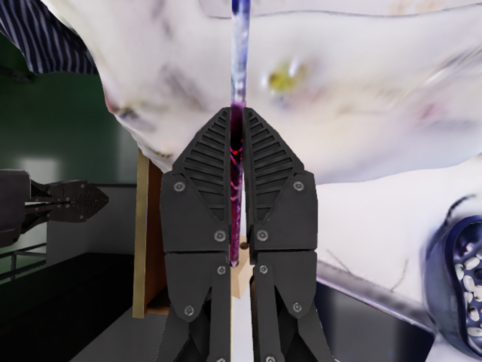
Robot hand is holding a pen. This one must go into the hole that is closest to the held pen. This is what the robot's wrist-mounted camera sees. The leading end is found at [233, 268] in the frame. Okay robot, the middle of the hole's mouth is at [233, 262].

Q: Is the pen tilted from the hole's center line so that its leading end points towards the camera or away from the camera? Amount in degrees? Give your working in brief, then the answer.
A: Leading end at [233, 268]
50 mm back along its center line: [234, 230]
If it were straight, that would be at [229, 228]
The difference has a component of 2.5 px towards the camera
At about 0.92 px/mm, that's 2.5 / 0.92 = 2.7 mm
Its rear end leans asin(2.7 / 50) = 3° that way, so its leading end points away from the camera
=> 3° away
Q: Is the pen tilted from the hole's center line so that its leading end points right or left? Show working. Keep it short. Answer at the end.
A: Leading end at [233, 268]
50 mm back along its center line: [234, 230]
If it were straight, that would be at [229, 228]
The difference has a component of 5.2 px right
At about 1.27 px/mm, that's 5.2 / 1.27 = 4.1 mm
Its rear end leans asin(4.1 / 50) = 5° that way, so its leading end points left
=> left
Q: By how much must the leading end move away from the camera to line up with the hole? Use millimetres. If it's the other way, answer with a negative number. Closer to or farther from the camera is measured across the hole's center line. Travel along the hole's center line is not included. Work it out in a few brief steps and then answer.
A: Leading end at [233, 268], hole at [233, 262]
Gap along the axis ≈ 2.1 mm
Pushed straight in, it lands at [234, 269]
Its miss has a component of 6.9 px towards the camera
Scale that way ≈ 0.91 px/mm
Offset = 6.9 / 0.91 = 7.6 mm
=> 7.6
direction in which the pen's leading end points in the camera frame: [-0.03, 0.80, 0.60]
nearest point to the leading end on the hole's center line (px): [233, 261]
